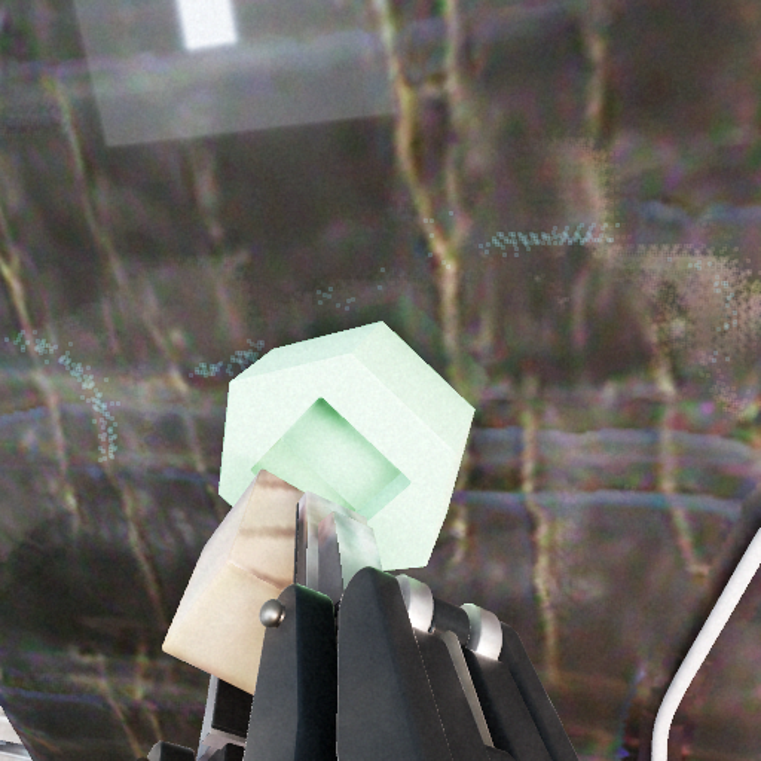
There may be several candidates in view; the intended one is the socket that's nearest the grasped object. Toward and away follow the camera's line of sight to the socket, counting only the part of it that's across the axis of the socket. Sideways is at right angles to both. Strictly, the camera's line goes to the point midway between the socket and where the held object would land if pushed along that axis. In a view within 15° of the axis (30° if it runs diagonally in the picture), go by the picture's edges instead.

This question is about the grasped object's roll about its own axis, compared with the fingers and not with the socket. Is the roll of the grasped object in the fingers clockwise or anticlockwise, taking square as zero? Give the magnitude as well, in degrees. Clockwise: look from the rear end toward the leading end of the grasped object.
0°
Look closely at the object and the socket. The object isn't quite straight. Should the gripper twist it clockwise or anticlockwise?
clockwise
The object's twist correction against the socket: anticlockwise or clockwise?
The twist correction is clockwise.
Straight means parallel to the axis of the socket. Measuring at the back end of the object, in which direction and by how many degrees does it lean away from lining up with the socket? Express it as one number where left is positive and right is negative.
-14°
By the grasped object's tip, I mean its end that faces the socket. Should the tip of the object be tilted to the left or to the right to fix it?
The tip should be tilted to the right.
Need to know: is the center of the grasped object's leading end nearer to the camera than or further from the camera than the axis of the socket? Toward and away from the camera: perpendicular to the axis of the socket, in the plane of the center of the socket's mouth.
further
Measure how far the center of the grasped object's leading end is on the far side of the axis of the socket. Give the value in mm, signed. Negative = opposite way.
9.6
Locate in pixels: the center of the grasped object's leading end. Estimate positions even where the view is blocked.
[282, 535]
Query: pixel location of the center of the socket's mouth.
[328, 476]
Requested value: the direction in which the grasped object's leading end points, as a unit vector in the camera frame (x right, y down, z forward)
[0.05, -0.44, 0.90]
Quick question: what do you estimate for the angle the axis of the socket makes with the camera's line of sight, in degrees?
36
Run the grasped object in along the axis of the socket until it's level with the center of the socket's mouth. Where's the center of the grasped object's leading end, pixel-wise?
[310, 498]
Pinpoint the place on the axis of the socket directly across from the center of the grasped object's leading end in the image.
[301, 512]
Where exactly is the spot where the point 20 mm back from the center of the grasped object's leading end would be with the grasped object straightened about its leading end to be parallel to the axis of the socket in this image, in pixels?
[246, 585]
